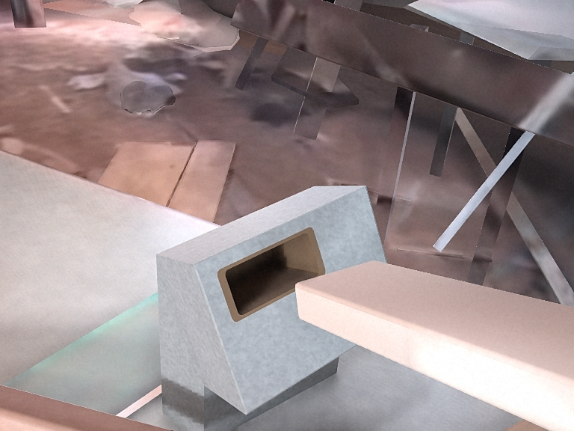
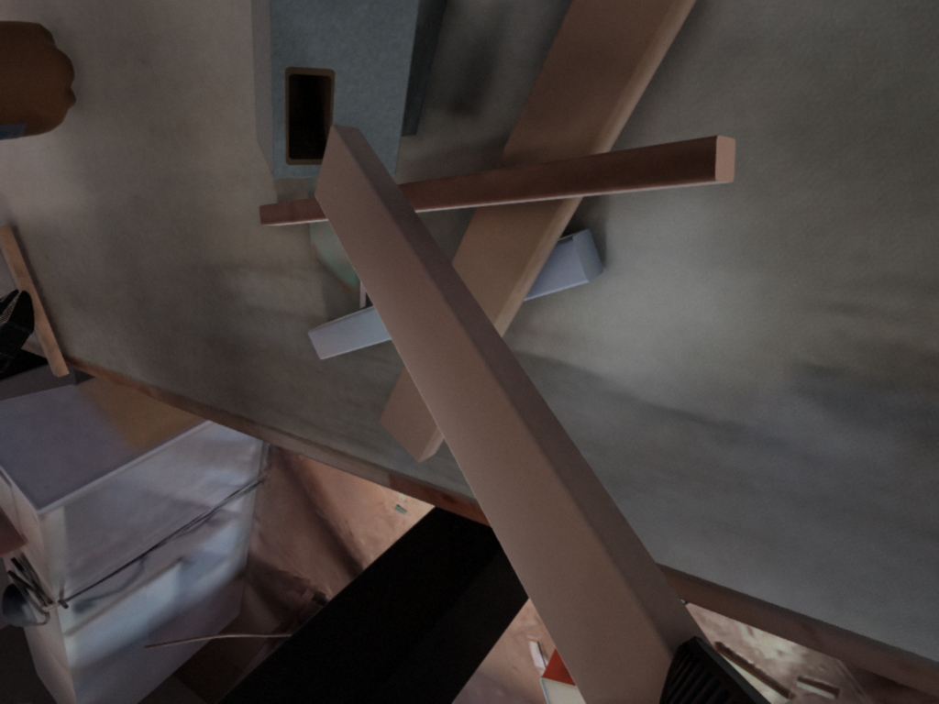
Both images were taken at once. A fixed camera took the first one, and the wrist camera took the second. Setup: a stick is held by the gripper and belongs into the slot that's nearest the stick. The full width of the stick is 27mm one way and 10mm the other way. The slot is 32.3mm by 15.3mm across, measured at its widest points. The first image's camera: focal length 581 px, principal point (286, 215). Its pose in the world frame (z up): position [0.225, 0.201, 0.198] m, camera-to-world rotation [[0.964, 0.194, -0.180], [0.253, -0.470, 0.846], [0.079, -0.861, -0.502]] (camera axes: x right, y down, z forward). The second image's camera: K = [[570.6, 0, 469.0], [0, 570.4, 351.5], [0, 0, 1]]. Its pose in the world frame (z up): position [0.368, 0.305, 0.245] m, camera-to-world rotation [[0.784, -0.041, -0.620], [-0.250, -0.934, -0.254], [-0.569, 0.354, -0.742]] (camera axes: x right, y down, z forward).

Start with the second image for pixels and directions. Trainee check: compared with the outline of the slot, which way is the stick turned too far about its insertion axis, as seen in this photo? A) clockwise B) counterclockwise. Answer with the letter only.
A

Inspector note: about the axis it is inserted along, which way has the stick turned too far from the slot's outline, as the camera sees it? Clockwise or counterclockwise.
clockwise

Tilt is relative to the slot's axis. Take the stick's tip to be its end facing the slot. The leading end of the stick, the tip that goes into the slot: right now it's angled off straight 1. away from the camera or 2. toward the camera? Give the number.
2

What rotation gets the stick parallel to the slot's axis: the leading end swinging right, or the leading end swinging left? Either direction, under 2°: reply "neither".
neither

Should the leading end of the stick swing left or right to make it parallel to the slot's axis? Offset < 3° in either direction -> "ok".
ok
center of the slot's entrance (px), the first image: (274, 272)
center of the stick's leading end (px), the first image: (339, 288)
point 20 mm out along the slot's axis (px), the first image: (309, 281)
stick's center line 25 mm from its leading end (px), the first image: (401, 309)
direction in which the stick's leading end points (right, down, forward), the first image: [-0.51, -0.08, 0.86]
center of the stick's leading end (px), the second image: (336, 163)
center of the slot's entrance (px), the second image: (309, 119)
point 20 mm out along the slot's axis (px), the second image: (324, 144)
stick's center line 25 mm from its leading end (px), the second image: (361, 204)
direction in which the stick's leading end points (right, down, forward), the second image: [-0.45, -0.71, 0.54]
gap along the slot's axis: 33.8 mm
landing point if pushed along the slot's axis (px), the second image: (310, 118)
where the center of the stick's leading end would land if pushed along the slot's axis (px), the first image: (275, 273)

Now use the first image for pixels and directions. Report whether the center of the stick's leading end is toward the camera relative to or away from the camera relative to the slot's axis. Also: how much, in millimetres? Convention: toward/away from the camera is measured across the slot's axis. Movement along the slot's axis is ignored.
0.4 mm away

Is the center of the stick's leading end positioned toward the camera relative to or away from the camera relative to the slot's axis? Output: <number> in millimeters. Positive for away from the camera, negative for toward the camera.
0.4
